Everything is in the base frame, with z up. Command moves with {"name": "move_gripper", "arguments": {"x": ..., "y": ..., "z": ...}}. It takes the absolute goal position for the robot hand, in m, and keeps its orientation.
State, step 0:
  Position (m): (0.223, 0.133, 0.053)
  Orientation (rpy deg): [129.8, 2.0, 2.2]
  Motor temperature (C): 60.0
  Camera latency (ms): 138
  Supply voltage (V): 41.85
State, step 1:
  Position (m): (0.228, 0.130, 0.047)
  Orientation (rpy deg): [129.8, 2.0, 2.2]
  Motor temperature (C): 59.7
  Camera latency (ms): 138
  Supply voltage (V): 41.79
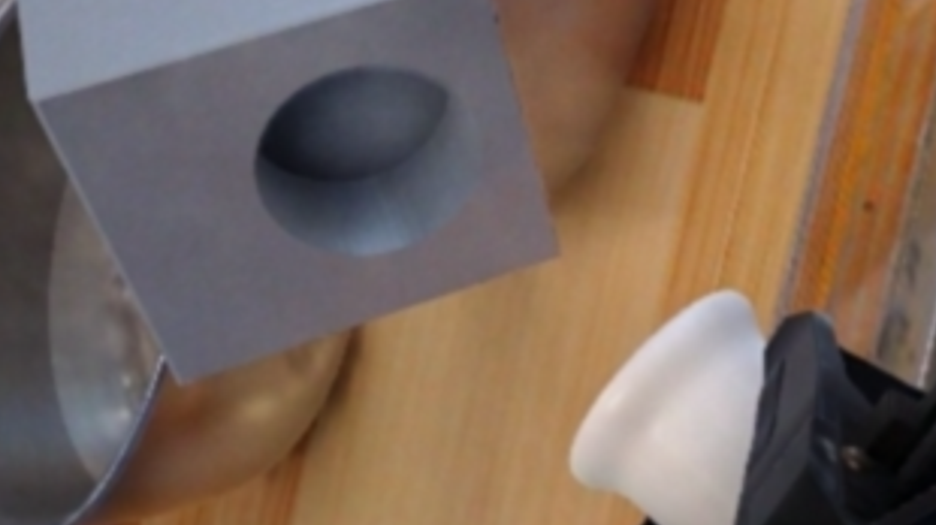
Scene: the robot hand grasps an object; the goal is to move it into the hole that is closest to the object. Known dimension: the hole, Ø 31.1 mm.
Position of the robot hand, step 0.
(0.223, 0.133, 0.053)
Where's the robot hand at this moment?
(0.228, 0.130, 0.047)
